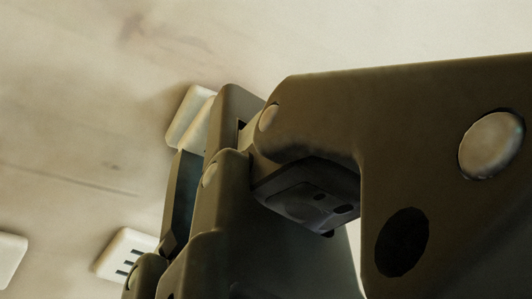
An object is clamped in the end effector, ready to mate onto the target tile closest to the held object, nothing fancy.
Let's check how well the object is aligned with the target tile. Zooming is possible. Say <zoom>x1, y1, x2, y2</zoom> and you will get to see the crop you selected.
<zoom>130, 20, 320, 210</zoom>
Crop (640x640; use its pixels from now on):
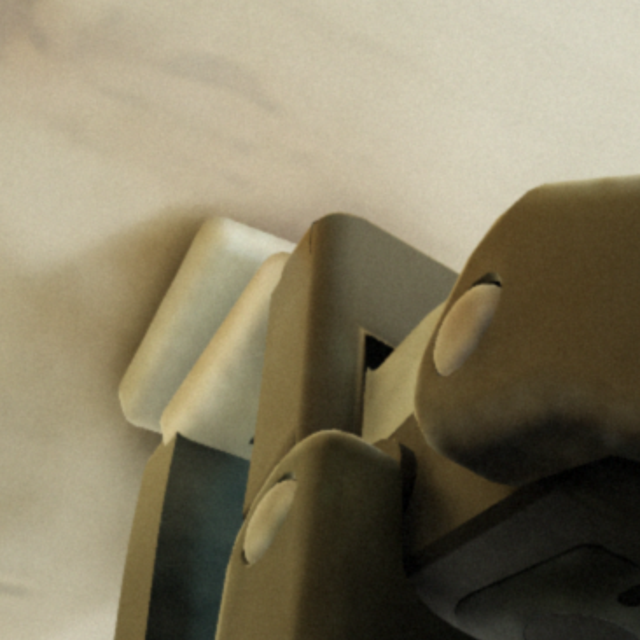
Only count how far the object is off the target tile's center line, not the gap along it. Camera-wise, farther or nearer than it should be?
Nearer
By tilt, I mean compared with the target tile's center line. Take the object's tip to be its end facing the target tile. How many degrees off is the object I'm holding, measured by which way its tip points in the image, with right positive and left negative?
4°
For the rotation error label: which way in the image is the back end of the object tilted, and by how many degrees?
Left, 4°
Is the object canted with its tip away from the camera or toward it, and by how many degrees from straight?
Tip toward the camera, 6°
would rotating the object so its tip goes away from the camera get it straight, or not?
yes
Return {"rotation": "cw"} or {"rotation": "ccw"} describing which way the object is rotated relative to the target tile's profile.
{"rotation": "cw"}
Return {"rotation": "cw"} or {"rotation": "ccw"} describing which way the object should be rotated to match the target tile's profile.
{"rotation": "ccw"}
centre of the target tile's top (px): [270, 366]
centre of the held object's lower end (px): [315, 375]
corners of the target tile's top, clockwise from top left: [217, 232], [420, 308], [317, 486], [117, 425]
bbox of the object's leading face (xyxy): [151, 243, 476, 491]
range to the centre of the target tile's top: 15.2 cm
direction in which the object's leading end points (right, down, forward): [-0.24, -0.64, 0.73]
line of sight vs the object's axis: 40°
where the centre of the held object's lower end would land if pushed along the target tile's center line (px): [295, 328]
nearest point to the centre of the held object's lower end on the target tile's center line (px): [288, 414]
